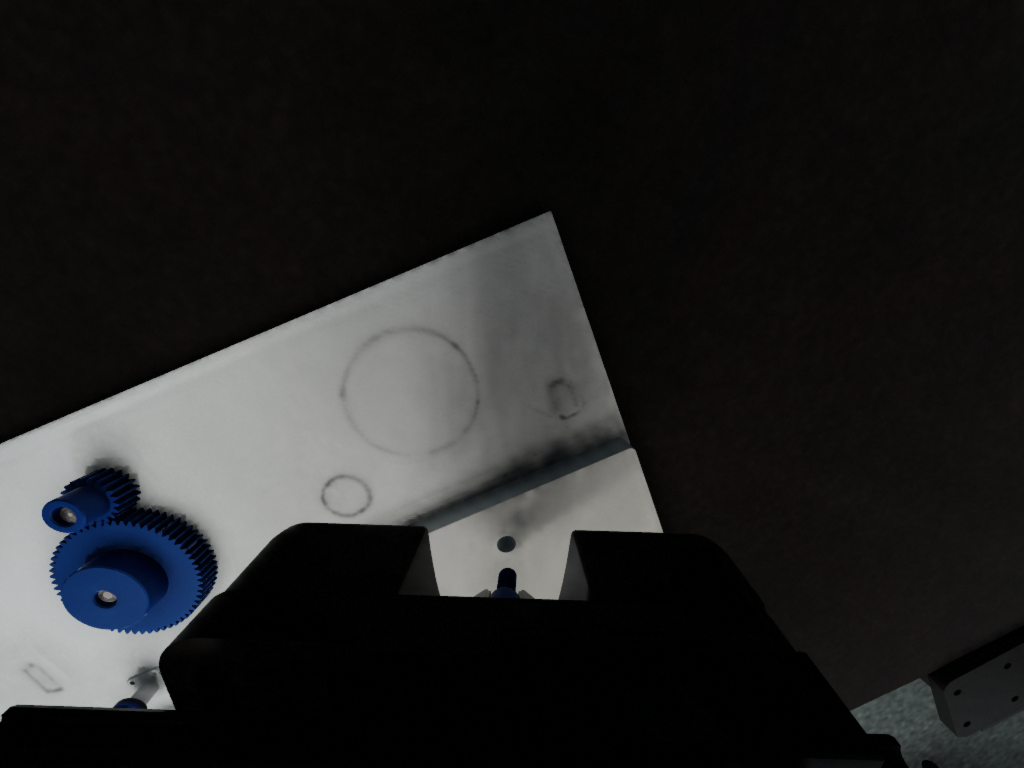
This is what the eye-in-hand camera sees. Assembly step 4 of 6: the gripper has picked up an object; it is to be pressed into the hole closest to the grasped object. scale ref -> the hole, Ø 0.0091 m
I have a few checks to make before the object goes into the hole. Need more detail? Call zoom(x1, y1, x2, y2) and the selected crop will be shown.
zoom(450, 510, 570, 630)
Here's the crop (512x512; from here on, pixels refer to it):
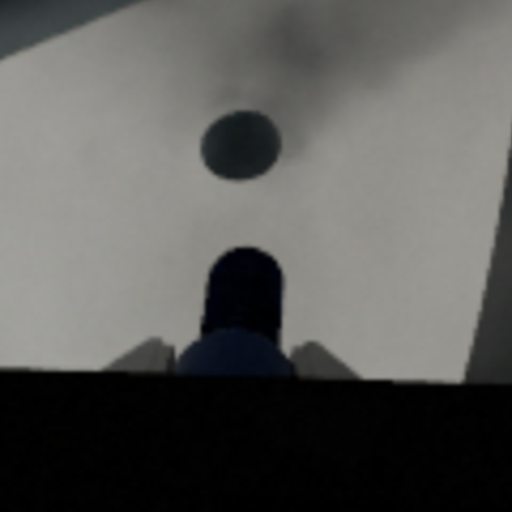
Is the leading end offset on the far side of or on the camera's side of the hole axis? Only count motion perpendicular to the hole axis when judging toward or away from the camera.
Far side
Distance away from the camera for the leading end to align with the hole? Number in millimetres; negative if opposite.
-4.2
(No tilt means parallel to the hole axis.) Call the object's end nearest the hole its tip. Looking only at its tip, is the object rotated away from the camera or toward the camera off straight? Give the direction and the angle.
Away from the camera, 11°
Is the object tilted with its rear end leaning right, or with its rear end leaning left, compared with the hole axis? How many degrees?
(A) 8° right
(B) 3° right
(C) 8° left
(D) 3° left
C
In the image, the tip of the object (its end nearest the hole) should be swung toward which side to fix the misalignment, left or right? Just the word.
left
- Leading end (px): x=246, y=280
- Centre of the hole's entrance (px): x=241, y=146
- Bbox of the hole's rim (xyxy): [201, 112, 281, 180]
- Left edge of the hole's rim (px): x=201, y=152
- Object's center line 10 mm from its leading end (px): x=239, y=342
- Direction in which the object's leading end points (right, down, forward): [0.05, -0.07, 1.00]
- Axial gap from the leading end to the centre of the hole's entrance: 15.2 mm
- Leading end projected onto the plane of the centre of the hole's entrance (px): x=234, y=179
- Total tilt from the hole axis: 13°
